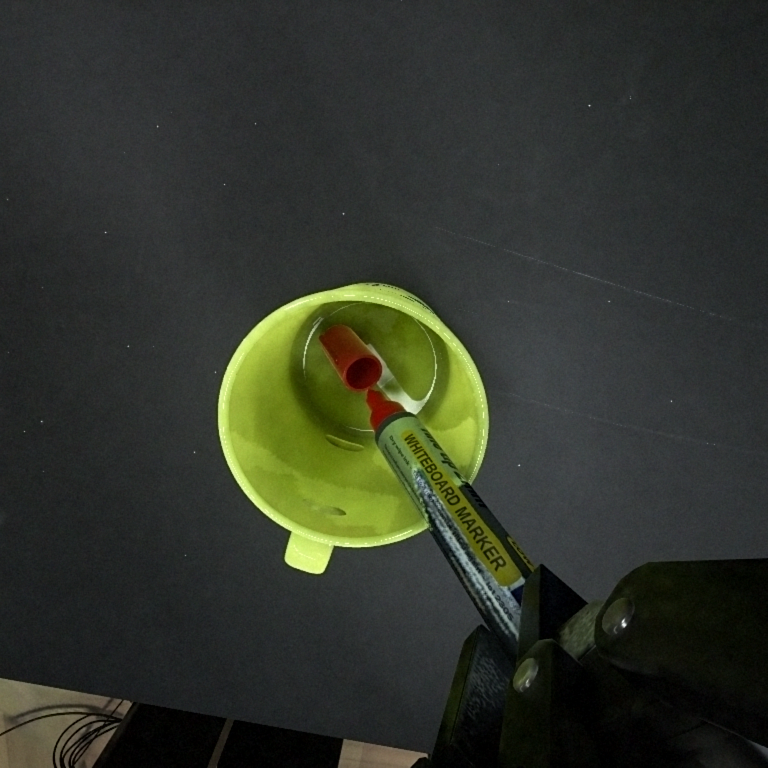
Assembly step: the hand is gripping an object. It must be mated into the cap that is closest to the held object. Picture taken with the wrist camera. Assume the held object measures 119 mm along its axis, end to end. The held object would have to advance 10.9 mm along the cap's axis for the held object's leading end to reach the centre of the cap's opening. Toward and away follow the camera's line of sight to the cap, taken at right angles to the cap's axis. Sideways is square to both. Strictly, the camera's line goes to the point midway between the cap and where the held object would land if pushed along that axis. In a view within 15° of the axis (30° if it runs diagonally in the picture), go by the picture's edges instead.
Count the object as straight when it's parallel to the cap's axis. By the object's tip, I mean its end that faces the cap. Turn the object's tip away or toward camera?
away

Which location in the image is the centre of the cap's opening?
(363, 373)

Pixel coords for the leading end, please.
(369, 390)

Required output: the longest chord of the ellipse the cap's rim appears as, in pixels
35

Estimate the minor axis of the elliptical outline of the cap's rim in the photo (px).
28

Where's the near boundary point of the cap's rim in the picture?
(354, 361)

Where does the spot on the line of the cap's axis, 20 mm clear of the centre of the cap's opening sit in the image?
(381, 398)

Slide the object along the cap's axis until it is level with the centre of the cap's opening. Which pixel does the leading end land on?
(359, 377)
